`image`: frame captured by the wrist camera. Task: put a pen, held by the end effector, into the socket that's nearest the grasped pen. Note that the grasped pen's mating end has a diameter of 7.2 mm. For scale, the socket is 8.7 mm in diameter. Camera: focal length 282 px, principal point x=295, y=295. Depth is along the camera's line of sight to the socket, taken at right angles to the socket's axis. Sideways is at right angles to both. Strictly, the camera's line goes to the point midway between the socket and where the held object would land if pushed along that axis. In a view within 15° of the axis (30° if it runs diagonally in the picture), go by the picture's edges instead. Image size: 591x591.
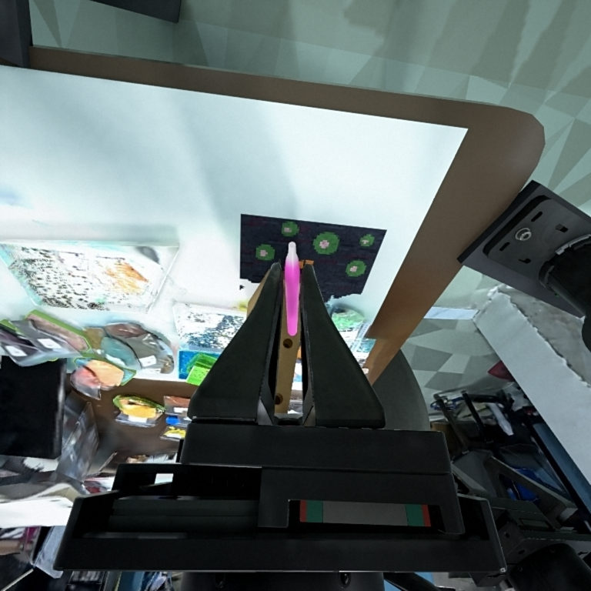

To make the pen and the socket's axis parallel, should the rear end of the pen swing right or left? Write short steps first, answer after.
Leading end at x=292, y=332
50 mm back along its center line: x=292, y=309
If it were straight, that would be at x=305, y=307
The difference has a component of 11.1 px left
At about 1.58 px/mm, that's 11.1 / 1.58 = 7.0 mm
Its rear end leans asin(7.0 / 50) = 8° that way, so its leading end points right
=> right

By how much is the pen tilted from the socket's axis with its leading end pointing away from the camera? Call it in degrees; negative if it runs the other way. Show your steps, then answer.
Leading end at x=292, y=332
50 mm back along its center line: x=292, y=309
If it were straight, that would be at x=305, y=307
The difference has a component of 7.6 px towards the camera
At about 1.43 px/mm, that's 7.6 / 1.43 = 5.3 mm
Its rear end leans asin(5.3 / 50) = 6° that way, so its leading end points away from the camera
=> 6

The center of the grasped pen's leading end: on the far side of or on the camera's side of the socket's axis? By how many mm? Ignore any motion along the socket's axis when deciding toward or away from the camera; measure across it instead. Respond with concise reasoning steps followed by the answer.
Leading end at x=292, y=332, socket at x=287, y=343
Gap along the axis ≈ 24.0 mm
Pushed straight in, it lands at x=287, y=340
Its miss has a component of 2.2 px away from the camera
Scale that way ≈ 1.11 px/mm
Offset = 2.2 / 1.11 = 2.0 mm
=> 2.0 mm to the far side
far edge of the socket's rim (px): x=290, y=339
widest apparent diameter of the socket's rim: 10 px
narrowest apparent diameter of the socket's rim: 10 px
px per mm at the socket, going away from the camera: 1.1
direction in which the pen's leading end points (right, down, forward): [-0.01, 0.41, 0.91]
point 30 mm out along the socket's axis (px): x=294, y=332
